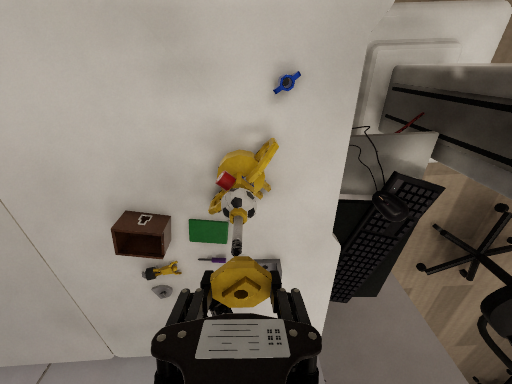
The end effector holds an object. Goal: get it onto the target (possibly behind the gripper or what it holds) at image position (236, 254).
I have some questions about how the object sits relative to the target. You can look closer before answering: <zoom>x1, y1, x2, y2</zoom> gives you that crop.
<zoom>200, 220, 300, 320</zoom>
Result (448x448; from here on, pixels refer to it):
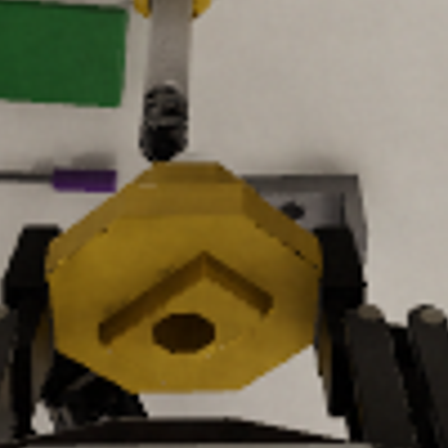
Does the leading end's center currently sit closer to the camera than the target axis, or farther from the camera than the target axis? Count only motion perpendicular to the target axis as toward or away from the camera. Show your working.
Leading end at x=187, y=212, target at x=162, y=153
Gap along the axis ≈ 12.4 mm
Pushed straight on, it lands at x=188, y=165
Its miss has a component of 10.6 px farther from the camera
Scale that way ≈ 3.47 px/mm
Offset = 10.6 / 3.47 = 3.1 mm
So: farther
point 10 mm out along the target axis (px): x=160, y=192
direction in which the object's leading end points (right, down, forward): [-0.04, -0.49, 0.87]
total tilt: 1°
